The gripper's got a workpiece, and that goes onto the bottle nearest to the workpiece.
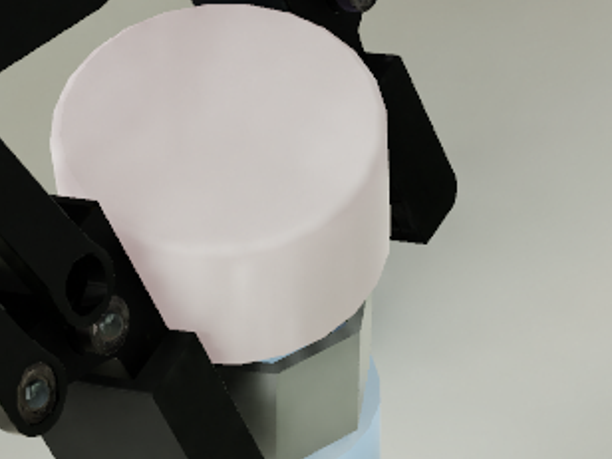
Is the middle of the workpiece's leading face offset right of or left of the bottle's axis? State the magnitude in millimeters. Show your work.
Bottom at x=228, y=233, bottle at x=245, y=283
Gap along the axis ≈ 5.7 mm
Pushed straight on, it lands at x=228, y=279
Its miss has a component of 16.2 px left
Scale that way ≈ 10.72 px/mm
Offset = 16.2 / 10.72 = 1.5 mm
Answer: 1.5 mm left
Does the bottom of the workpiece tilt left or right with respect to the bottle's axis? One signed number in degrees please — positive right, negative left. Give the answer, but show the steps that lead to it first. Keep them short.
Bottom at x=228, y=233
10 mm back along its center line: x=222, y=164
If it were straight, that would be at x=228, y=150
The difference has a component of 5.5 px left
At about 11.1 px/mm, that's 5.5 / 11.1 = 0.5 mm
Its back end leans asin(0.5 / 10) = 3° that way, so its bottom points right
Answer: +3
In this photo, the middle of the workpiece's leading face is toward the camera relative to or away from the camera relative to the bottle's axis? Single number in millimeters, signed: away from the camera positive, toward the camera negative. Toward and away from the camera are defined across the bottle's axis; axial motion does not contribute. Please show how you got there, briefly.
Bottom at x=228, y=233, bottle at x=245, y=283
Gap along the axis ≈ 5.7 mm
Pushed straight on, it lands at x=228, y=279
Its miss has a component of 4.2 px away from the camera
Scale that way ≈ 7.24 px/mm
Offset = 4.2 / 7.24 = 0.6 mm
Answer: +0.6
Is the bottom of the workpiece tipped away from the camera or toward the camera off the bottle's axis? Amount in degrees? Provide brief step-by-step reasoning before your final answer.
Bottom at x=228, y=233
10 mm back along its center line: x=222, y=164
If it were straight, that would be at x=228, y=150
The difference has a component of 12.0 px toward the camera
At about 7.16 px/mm, that's 12.0 / 7.16 = 1.7 mm
Its back end leans asin(1.7 / 10) = 10° that way, so its bottom points away from the camera
Answer: 10 degrees away
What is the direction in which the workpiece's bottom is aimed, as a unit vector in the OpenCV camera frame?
[0.02, 0.67, 0.75]
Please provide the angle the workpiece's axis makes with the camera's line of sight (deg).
39
